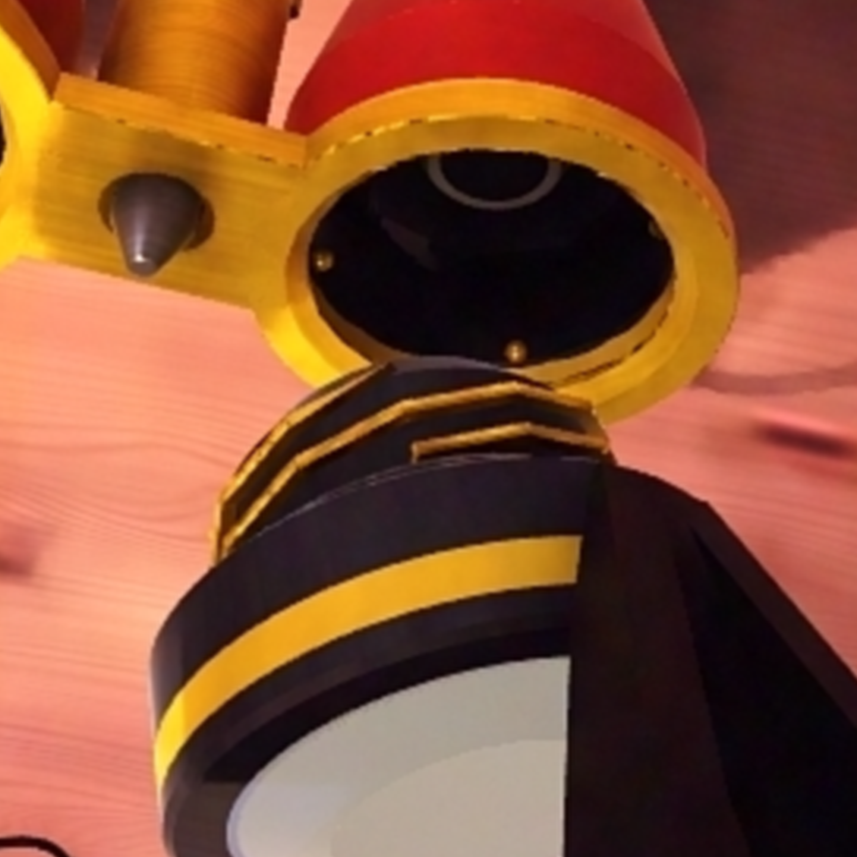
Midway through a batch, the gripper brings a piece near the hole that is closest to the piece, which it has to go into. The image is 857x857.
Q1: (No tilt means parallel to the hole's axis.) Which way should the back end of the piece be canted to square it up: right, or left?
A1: It should be canted left.

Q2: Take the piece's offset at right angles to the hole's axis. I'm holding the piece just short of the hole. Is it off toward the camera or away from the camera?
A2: It's off toward the camera.

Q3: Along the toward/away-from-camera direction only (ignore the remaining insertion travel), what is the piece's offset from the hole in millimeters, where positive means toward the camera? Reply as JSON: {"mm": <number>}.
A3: {"mm": 4.4}

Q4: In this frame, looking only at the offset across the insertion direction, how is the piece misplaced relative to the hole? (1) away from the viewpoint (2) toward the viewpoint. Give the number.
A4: 2

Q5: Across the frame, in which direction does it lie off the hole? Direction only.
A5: left

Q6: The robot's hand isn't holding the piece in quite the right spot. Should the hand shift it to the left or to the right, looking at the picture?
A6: It should shift it to the right.

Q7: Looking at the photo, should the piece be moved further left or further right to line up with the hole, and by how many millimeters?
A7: Further right, 8.0 mm
